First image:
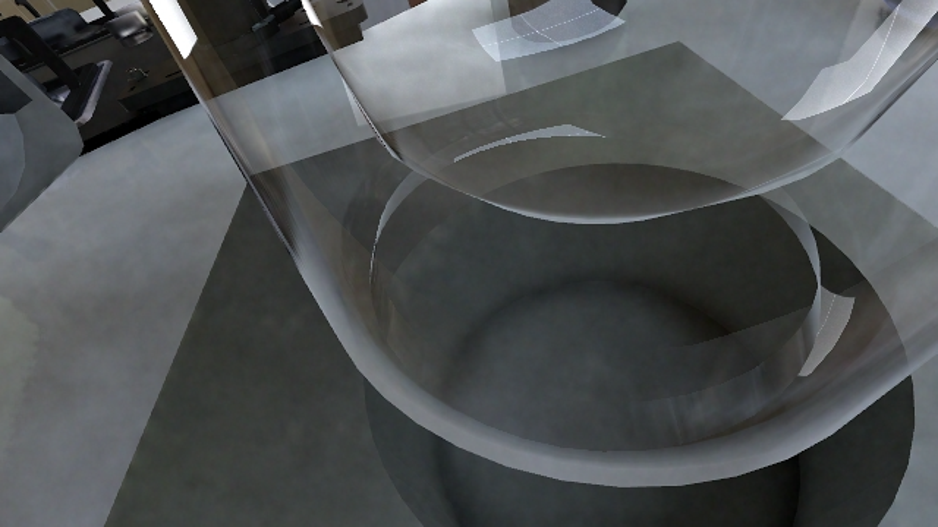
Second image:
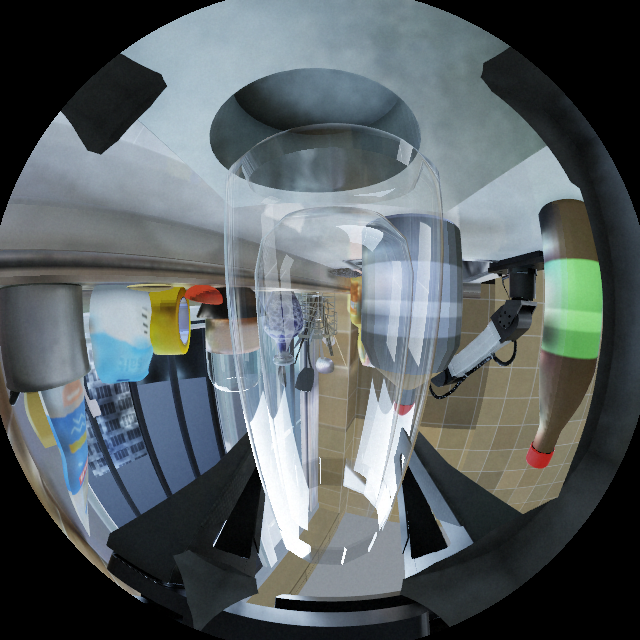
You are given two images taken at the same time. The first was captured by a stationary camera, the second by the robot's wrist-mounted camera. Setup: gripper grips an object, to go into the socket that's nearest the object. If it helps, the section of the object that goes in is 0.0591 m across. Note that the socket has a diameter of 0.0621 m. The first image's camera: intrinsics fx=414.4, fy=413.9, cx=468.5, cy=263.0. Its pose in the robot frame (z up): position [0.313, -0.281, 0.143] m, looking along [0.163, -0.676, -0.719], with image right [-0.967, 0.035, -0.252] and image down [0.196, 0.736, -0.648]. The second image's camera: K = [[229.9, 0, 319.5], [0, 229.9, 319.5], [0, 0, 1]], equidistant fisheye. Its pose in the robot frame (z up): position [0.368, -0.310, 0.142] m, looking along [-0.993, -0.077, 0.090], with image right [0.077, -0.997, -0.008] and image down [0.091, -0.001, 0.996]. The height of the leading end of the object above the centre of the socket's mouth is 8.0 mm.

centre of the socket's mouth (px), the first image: x=587, y=310
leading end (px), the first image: x=572, y=240
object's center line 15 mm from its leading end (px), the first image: x=583, y=129
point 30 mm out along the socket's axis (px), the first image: x=568, y=93
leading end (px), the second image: x=332, y=171
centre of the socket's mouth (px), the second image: x=314, y=149
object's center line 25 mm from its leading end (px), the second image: x=334, y=253
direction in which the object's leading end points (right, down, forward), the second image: [-0.01, -0.97, -0.24]
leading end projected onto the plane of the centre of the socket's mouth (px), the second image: x=332, y=150
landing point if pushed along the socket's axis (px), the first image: x=576, y=280
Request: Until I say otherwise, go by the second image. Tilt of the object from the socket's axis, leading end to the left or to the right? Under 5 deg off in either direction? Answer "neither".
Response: neither
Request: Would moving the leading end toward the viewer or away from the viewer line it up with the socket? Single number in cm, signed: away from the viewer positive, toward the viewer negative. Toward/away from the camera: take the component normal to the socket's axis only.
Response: 0.0
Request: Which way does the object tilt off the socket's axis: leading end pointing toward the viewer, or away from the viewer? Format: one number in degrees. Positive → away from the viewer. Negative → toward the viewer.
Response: -9
